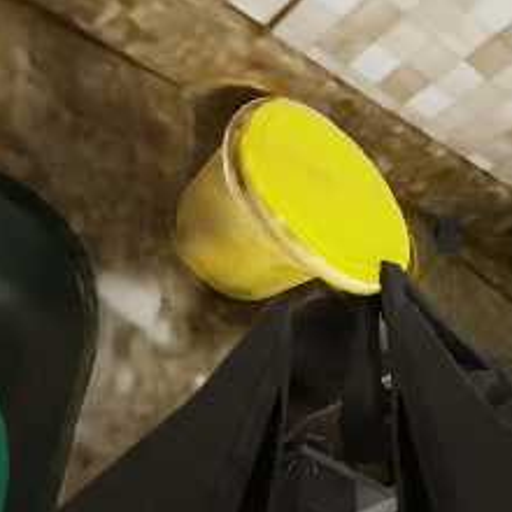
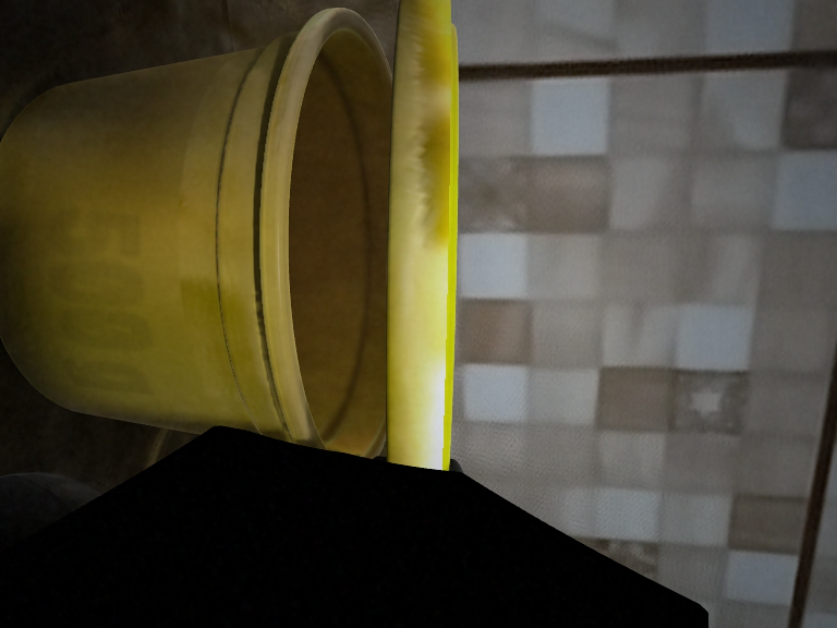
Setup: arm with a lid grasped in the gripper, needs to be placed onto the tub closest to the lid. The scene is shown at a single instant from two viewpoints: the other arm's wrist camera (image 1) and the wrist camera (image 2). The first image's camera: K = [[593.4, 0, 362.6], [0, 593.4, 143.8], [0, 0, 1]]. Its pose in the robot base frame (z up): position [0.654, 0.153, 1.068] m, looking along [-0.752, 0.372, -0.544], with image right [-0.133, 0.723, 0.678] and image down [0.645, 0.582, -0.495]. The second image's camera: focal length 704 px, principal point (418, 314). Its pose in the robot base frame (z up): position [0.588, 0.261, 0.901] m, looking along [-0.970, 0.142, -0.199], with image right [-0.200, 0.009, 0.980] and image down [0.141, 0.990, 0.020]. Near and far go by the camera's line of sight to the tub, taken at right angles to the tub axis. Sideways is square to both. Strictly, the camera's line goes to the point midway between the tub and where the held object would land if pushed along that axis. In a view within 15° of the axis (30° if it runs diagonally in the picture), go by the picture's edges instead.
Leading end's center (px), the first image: (324, 196)
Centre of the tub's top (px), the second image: (368, 252)
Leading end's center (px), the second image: (402, 270)

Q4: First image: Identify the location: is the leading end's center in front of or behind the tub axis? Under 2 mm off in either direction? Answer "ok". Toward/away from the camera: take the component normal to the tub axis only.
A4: In front

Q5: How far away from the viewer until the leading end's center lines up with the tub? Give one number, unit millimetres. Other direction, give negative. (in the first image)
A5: 15
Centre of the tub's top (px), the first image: (312, 180)
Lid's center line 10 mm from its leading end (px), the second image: (447, 271)

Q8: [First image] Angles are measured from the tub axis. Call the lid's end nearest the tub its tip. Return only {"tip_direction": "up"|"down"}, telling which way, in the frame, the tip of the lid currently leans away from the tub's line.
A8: {"tip_direction": "down"}

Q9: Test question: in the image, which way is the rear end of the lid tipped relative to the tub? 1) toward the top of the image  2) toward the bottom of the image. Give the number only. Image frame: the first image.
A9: 1
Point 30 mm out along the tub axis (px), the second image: (487, 252)
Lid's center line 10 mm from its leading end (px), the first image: (337, 185)
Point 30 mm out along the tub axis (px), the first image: (346, 154)

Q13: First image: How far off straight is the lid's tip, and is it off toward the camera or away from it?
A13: 10.0°, toward the camera
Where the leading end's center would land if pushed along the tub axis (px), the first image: (309, 206)
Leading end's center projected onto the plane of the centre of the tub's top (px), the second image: (347, 269)
